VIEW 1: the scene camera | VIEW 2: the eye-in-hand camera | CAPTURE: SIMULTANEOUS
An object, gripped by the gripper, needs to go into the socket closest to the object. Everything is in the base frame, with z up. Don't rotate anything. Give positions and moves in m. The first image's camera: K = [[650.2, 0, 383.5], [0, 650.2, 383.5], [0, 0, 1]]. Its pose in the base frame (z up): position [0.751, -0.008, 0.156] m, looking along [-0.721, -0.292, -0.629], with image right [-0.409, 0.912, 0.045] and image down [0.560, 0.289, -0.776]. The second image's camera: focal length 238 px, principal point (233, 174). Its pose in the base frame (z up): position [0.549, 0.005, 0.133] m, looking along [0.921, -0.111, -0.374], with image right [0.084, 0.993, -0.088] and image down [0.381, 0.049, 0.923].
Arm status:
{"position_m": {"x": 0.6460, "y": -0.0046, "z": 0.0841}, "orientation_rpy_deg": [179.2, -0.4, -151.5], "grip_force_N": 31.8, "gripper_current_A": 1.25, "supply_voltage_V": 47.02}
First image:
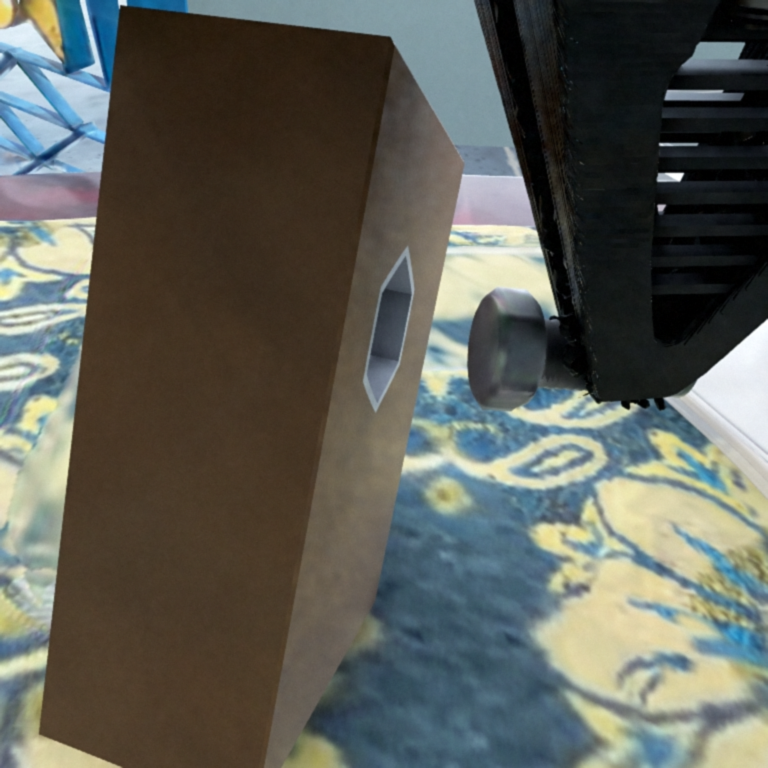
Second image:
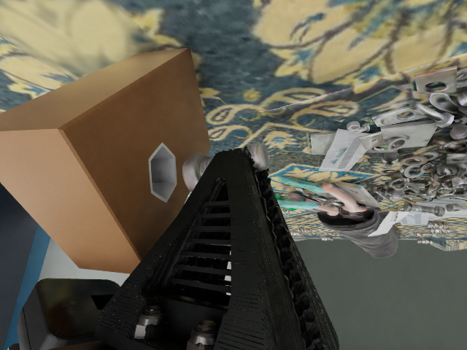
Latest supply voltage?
47.02 V
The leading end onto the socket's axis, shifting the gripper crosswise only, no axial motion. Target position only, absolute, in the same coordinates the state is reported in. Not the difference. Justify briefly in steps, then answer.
Now at {"x": 0.6460, "y": -0.0046, "z": 0.0841}
Move by {"x": -0.0012, "y": -0.0001, "z": -0.0012}
x: 0.6460 - 0.0012 = 0.6448
y: -0.0046 - 0.0001 = -0.0047
z: 0.0841 - 0.0012 = 0.0829
=> {"x": 0.6448, "y": -0.0047, "z": 0.0829}
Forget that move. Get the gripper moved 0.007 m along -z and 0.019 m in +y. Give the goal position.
{"x": 0.6460, "y": 0.0144, "z": 0.0771}
